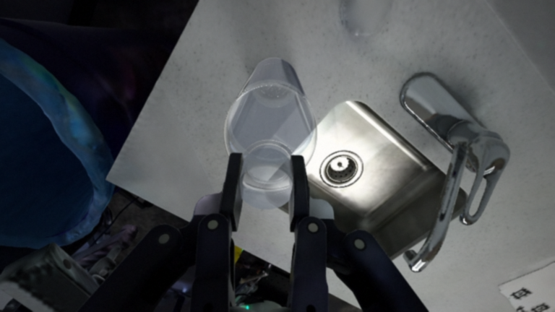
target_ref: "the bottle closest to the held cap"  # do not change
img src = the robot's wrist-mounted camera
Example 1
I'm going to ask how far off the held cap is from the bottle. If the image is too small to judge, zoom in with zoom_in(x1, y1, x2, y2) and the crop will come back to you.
zoom_in(180, 90, 310, 220)
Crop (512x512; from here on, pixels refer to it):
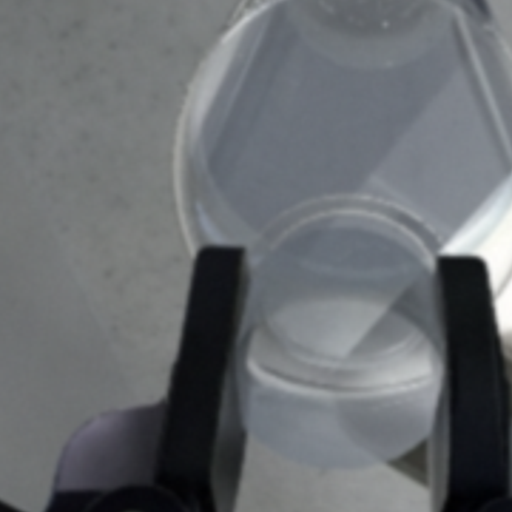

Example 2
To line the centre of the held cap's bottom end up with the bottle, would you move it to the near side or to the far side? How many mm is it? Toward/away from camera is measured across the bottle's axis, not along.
Near side, 1.8 mm

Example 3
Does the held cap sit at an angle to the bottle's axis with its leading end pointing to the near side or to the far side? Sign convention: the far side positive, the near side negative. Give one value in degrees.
-1.8

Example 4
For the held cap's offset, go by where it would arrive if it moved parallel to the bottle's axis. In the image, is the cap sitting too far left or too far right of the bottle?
Left

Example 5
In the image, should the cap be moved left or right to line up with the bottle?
Right

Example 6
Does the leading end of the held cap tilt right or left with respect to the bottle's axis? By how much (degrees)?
Left, 1.0 degrees

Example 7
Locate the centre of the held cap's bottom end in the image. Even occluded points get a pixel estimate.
(342, 315)

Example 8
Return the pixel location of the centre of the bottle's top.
(348, 302)

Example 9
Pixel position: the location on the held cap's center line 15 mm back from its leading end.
(340, 376)

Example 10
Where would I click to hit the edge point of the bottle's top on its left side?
(236, 294)

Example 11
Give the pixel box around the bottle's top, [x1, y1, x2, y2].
[237, 201, 459, 392]

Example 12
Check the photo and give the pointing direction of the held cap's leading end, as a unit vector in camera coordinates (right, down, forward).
[-0.01, -0.50, 0.87]

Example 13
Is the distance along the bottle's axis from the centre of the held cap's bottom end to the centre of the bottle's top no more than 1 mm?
Yes

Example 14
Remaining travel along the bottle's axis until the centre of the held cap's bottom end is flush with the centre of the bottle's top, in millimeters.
0.9 mm

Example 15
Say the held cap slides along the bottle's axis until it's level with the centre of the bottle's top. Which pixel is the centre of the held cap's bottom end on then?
(342, 312)
